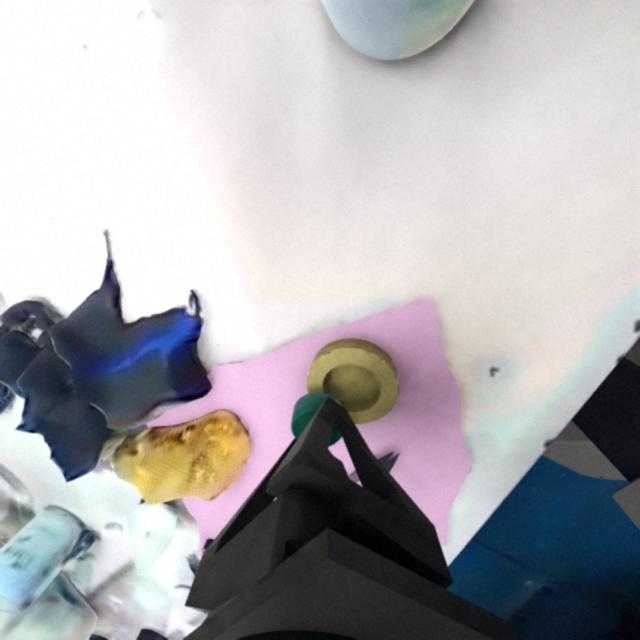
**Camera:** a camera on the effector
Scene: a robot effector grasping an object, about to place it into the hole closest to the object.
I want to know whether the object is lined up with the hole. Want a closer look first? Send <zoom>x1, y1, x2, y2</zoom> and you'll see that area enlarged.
<zoom>230, 300, 430, 500</zoom>
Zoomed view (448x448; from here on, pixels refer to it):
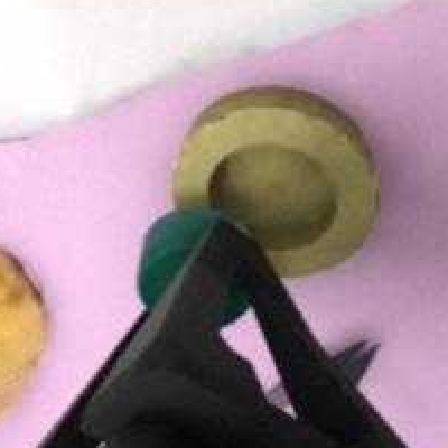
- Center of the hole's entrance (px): (271, 199)
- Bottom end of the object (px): (198, 252)
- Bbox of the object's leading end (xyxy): [141, 206, 255, 294]
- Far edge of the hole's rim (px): (260, 249)
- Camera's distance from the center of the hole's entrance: 18.0 cm
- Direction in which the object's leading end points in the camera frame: [0.03, -0.41, 0.91]
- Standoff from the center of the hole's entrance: 4.7 mm
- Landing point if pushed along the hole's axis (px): (200, 241)
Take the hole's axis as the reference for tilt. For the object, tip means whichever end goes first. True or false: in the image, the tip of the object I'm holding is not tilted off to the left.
False
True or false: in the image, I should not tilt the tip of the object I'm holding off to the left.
True
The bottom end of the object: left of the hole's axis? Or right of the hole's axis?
Left
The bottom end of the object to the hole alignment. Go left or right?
Right
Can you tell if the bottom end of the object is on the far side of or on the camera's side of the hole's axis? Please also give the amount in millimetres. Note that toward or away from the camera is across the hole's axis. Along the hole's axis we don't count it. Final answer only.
Far side, 21.1 mm
